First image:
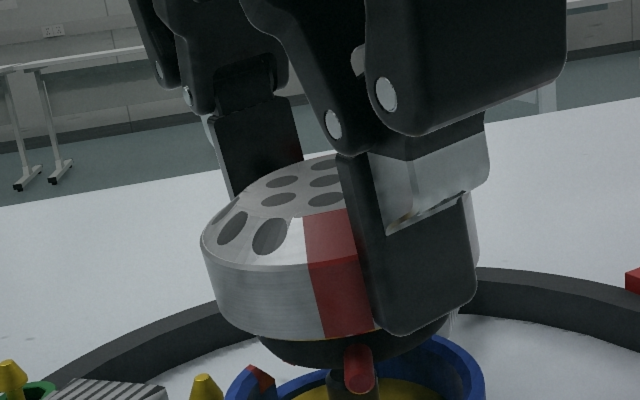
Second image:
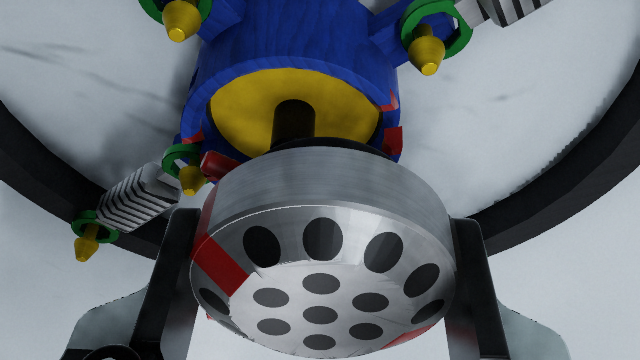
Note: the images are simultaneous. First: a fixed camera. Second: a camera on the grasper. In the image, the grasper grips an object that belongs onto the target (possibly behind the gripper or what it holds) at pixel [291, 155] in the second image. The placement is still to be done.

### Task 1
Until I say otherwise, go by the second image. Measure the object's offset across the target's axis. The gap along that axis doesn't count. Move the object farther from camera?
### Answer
No
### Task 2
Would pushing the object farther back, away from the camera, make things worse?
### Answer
Yes
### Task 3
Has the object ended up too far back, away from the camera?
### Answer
Yes
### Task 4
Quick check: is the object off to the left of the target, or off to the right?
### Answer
It's off to the right.
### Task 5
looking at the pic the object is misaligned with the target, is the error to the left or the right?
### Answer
to the right
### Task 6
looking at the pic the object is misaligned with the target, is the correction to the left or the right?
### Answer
to the left
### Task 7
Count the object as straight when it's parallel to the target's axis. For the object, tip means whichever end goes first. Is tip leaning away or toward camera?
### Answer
away
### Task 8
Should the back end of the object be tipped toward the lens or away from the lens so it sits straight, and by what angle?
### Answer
Away from the lens, 6°
